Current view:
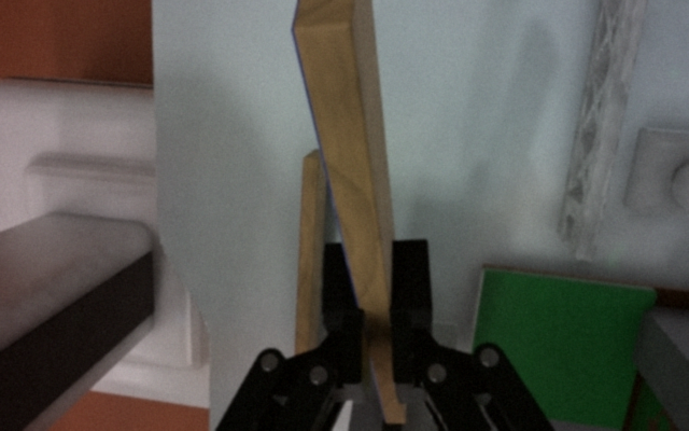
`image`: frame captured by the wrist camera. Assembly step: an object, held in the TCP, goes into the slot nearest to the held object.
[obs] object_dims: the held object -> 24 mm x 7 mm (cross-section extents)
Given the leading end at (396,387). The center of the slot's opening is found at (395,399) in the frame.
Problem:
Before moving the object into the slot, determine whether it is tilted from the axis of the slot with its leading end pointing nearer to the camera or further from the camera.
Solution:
further

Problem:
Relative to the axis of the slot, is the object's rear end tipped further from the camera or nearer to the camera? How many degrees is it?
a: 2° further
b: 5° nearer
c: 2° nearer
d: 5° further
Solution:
b

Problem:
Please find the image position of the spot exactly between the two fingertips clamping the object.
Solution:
(377,247)

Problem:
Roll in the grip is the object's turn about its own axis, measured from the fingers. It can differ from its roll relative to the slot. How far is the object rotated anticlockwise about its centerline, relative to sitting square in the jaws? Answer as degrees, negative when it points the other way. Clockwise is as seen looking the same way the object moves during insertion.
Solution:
-3

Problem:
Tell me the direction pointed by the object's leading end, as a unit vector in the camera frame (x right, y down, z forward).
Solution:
[0.13, 0.59, 0.80]

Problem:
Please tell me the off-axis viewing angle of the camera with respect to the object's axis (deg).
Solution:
19

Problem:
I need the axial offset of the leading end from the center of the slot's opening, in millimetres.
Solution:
10.2

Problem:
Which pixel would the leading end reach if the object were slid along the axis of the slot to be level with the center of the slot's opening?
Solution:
(394,399)

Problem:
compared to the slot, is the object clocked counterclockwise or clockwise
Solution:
counterclockwise

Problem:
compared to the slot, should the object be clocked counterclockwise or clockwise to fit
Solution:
clockwise

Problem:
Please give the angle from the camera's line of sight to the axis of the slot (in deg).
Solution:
23

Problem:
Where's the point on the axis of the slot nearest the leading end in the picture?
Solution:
(396,387)

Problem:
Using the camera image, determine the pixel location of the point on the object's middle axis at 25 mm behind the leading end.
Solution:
(391,359)

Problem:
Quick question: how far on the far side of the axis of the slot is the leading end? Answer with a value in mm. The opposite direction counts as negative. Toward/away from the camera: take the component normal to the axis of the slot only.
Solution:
-0.1
